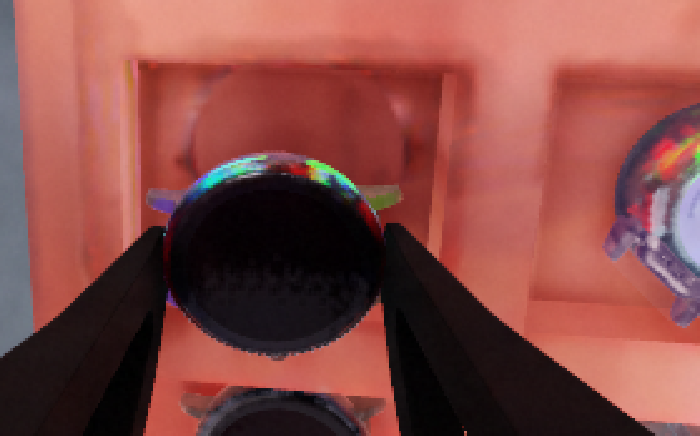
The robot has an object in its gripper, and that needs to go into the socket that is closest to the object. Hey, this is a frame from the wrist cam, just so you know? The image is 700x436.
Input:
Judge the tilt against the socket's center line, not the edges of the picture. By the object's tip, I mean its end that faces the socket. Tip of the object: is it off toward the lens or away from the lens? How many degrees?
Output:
Toward the lens, 3.2°
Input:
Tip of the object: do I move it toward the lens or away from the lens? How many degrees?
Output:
Away from the lens, 3.2°
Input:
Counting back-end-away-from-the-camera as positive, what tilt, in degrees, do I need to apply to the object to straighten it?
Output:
-3.2 degrees
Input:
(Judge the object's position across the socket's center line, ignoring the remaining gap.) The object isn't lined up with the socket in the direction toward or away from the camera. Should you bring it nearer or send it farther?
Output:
Nearer
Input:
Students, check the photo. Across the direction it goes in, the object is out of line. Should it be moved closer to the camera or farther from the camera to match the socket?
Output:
Closer
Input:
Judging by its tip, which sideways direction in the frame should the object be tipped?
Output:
Right
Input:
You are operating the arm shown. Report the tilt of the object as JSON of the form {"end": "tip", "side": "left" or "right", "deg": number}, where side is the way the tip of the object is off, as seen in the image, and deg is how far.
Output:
{"end": "tip", "side": "left", "deg": 4.2}
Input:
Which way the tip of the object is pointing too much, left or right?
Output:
It points too much to the left.
